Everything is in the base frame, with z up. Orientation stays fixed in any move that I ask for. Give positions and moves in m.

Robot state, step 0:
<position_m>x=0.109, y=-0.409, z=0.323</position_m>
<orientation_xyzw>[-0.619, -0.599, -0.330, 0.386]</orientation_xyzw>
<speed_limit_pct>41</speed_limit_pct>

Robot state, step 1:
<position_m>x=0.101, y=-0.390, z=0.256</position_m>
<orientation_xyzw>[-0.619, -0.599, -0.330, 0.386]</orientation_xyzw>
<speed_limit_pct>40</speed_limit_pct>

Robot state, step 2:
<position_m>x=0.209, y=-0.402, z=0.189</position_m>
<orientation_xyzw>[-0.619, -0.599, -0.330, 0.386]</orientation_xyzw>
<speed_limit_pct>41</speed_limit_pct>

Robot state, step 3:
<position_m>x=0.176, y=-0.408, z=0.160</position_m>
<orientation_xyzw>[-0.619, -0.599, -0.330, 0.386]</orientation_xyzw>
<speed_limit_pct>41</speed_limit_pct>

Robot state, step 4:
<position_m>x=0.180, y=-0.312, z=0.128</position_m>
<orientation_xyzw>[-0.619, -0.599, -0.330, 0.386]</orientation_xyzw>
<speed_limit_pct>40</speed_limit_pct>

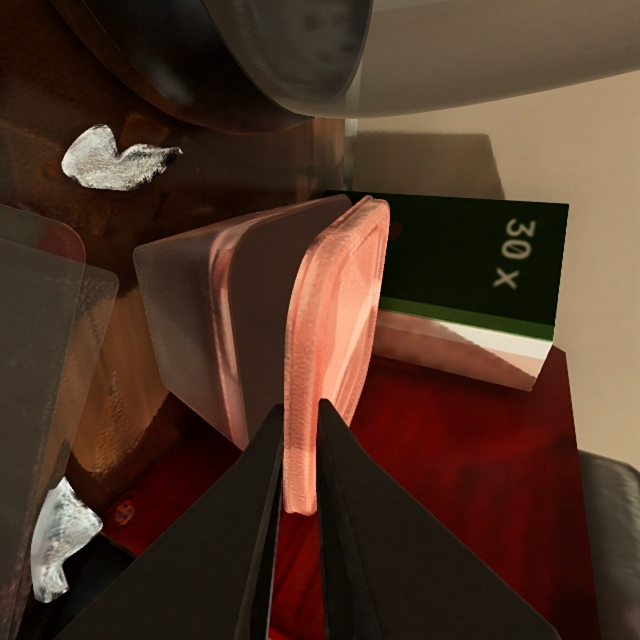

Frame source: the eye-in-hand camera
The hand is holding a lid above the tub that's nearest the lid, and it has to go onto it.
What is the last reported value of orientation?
[-0.619, -0.599, -0.330, 0.386]
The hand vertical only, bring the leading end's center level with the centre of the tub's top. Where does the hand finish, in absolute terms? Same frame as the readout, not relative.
x=0.180, y=-0.312, z=0.112
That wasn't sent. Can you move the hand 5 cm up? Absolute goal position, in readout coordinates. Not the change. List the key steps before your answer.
Now at x=0.180, y=-0.312, z=0.128
Move by x=0.000, y=0.000, z=0.050
x: 0.180 + 0.000 = 0.180
y: -0.312 + 0.000 = -0.312
z: 0.128 + 0.050 = 0.178
So: x=0.180, y=-0.312, z=0.178
